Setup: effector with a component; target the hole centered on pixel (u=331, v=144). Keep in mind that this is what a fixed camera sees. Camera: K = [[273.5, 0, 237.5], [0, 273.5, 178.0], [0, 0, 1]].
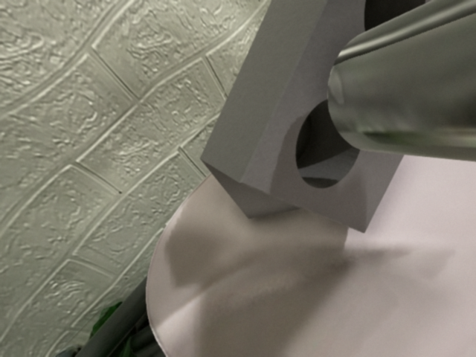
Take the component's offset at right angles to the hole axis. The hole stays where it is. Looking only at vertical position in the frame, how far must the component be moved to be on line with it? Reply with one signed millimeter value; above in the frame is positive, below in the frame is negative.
-17.0 mm
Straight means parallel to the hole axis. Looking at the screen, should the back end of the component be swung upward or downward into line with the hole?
downward
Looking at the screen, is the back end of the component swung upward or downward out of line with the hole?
upward
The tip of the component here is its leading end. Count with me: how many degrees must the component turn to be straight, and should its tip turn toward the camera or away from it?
13 degrees, toward the camera.
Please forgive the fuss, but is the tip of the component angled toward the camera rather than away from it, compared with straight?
No
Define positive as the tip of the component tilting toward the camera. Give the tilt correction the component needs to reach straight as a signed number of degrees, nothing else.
13
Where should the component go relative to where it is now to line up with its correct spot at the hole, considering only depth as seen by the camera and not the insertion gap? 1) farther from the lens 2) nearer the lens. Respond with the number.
1
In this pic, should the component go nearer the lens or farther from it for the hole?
Farther
